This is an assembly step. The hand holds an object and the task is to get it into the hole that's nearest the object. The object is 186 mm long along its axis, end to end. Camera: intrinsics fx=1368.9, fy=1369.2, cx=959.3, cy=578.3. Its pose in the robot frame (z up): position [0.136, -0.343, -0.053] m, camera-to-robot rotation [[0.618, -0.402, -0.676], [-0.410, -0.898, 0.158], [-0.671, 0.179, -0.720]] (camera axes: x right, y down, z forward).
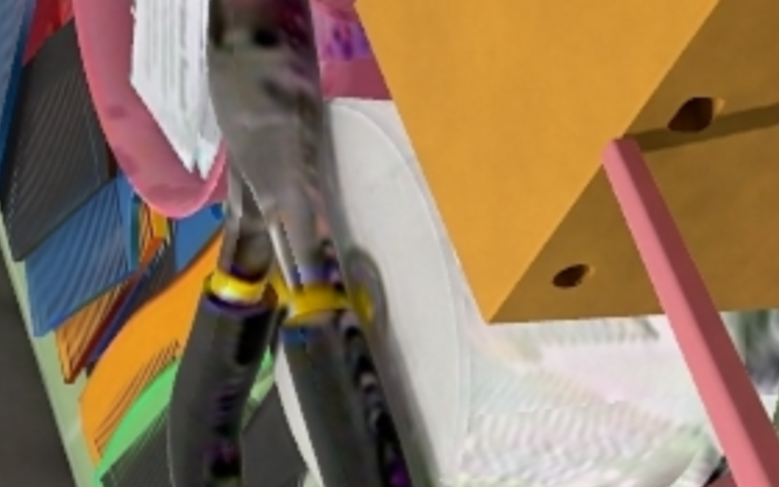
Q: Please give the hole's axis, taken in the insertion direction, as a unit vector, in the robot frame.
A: [0.00, 1.00, 0.00]

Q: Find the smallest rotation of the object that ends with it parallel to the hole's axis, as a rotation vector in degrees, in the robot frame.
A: [3, 0, -5]

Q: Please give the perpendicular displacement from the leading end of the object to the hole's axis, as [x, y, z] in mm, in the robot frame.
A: [5.5, 0.0, -5.9]

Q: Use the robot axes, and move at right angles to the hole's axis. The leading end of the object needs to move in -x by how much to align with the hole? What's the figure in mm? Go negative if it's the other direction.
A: -5.5

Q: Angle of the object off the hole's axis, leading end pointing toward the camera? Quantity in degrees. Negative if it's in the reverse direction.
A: -6

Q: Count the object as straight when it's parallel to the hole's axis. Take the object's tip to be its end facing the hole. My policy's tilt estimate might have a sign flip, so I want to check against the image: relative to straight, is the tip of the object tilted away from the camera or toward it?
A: The tip is tilted away from the camera.

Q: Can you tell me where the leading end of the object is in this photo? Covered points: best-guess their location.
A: [618, 149]

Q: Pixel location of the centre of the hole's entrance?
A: [696, 115]

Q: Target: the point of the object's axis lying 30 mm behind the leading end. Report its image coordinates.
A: [740, 417]

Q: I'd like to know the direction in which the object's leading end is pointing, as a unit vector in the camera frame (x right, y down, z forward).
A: [-0.42, -0.87, 0.26]

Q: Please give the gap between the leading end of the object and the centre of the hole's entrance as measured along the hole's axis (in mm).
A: 0.2 mm

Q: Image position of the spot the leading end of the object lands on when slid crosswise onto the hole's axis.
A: [697, 117]

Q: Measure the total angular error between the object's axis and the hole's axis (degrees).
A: 6 degrees
